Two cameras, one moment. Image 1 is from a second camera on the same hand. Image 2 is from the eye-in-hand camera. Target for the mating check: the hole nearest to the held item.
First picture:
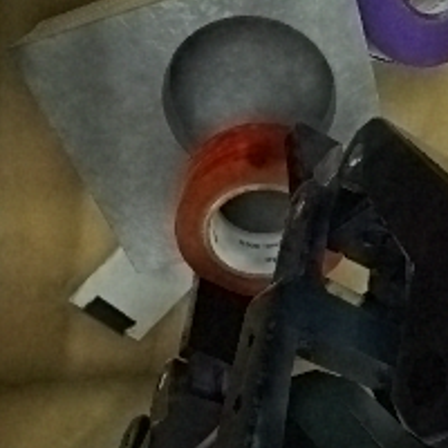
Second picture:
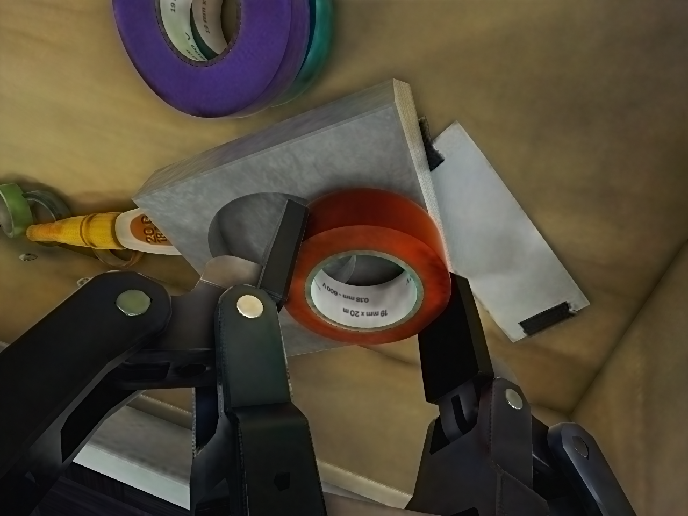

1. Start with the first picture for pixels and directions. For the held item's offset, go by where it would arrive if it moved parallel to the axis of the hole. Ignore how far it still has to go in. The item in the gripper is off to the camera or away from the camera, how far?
Away from the camera, 29.4 mm.

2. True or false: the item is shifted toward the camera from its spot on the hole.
False

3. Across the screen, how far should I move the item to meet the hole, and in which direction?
6.4 mm to the left

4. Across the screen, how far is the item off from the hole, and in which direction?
6.4 mm to the right
